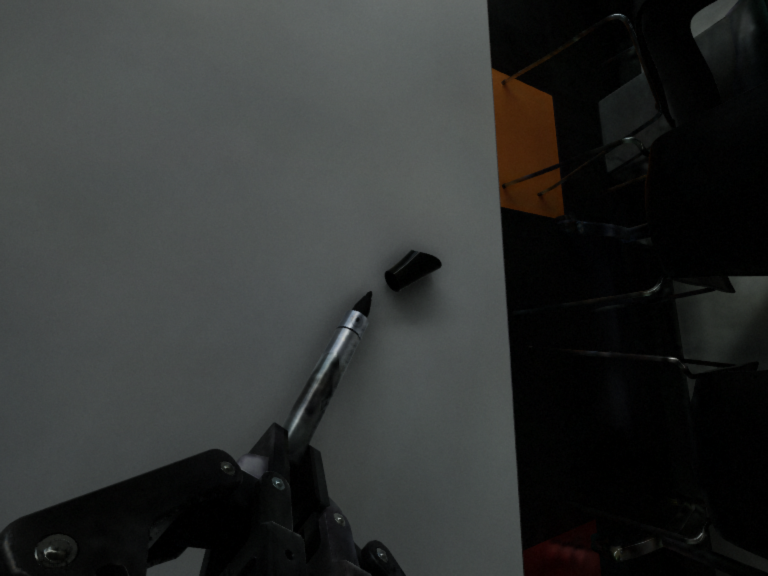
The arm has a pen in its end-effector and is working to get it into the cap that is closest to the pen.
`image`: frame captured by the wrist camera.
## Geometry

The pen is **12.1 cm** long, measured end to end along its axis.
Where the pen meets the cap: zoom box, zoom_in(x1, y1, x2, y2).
zoom_in(330, 240, 430, 340)
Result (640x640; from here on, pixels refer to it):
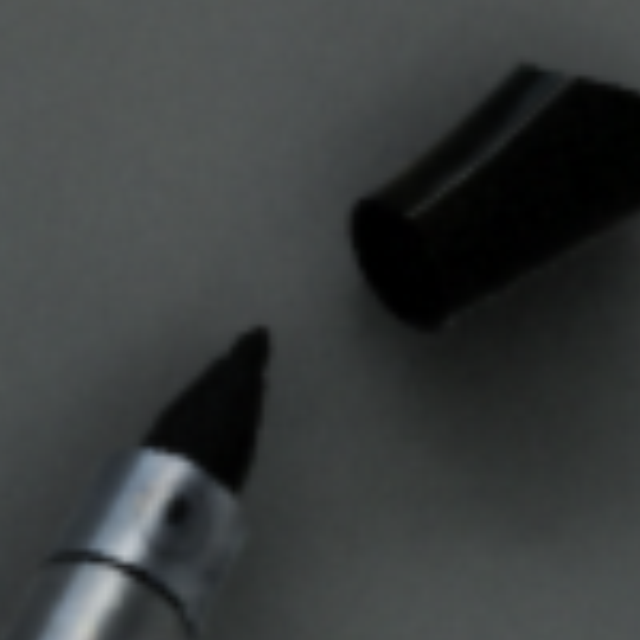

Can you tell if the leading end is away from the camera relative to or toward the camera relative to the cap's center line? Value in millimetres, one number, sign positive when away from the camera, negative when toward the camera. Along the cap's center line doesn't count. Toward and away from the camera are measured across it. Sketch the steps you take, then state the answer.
Leading end at (263, 329), cap at (398, 264)
Gap along the axis ≈ 16.6 mm
Pushed straight in, it lands at (387, 254)
Its miss has a component of 3.9 px away from the camera
Scale that way ≈ 4.66 px/mm
Offset = 3.9 / 4.66 = 0.8 mm
Answer: 0.8

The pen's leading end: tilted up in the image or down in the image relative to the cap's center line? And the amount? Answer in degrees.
Up, 24°

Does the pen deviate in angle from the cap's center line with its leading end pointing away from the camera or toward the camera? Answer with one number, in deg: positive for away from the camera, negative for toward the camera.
17

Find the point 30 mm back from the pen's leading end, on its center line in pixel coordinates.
(143, 556)

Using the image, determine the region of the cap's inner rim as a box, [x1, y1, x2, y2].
[355, 205, 442, 322]

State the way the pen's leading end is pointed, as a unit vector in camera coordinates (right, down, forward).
[0.34, -0.69, 0.64]
